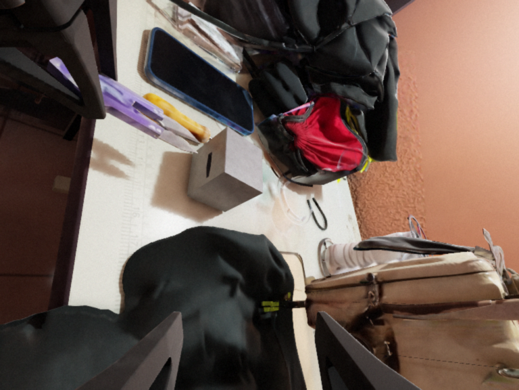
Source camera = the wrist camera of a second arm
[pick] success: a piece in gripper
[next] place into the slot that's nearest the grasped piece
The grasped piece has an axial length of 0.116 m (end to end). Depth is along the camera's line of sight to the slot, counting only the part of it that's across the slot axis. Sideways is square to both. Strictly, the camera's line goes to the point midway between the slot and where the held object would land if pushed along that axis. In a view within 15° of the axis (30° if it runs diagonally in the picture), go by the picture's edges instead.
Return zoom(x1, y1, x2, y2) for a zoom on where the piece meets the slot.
zoom(100, 40, 300, 240)
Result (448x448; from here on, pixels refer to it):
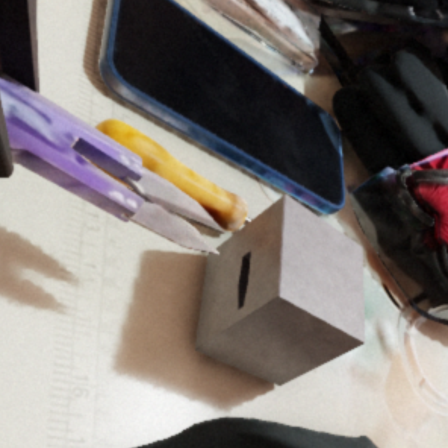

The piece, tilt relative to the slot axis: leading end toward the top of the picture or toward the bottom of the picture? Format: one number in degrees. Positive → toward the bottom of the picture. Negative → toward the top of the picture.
1

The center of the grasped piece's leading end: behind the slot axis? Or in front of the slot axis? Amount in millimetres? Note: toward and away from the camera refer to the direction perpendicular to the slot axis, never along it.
13.0 mm in front

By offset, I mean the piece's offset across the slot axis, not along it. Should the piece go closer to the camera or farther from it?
Farther

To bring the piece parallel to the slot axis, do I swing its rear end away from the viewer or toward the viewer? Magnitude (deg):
4 deg toward

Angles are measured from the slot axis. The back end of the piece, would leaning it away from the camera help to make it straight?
No
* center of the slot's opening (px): x=243, y=280
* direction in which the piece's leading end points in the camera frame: [0.71, 0.39, 0.58]
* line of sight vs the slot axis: 63 deg
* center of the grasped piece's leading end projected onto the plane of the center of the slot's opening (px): x=265, y=268
